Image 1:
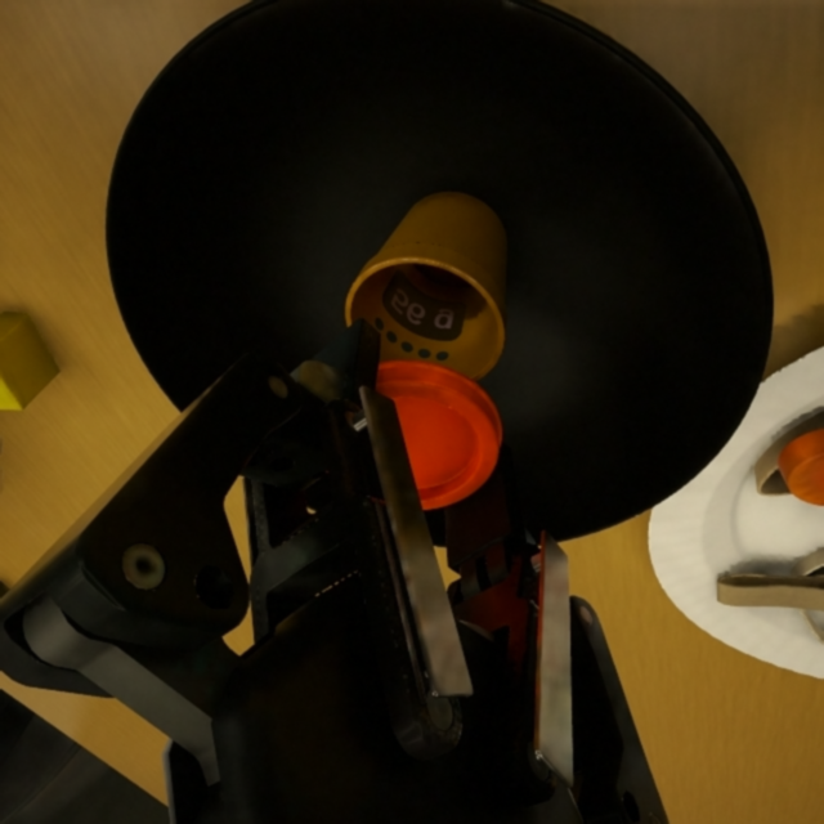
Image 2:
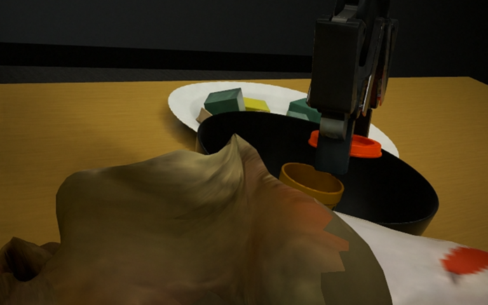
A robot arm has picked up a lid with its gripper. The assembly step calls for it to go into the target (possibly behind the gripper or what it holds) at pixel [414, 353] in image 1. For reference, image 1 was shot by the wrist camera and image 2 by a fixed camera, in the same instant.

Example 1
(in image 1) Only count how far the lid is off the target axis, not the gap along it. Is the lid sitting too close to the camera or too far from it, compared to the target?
Too far
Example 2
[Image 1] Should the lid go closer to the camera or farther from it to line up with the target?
Closer
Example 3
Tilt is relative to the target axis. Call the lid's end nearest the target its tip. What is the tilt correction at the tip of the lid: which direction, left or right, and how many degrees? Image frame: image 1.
Right, 11°
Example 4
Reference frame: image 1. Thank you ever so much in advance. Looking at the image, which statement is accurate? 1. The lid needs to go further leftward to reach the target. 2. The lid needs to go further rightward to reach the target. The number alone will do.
1
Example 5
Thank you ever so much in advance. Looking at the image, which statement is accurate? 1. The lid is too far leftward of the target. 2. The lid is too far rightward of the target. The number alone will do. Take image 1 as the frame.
2
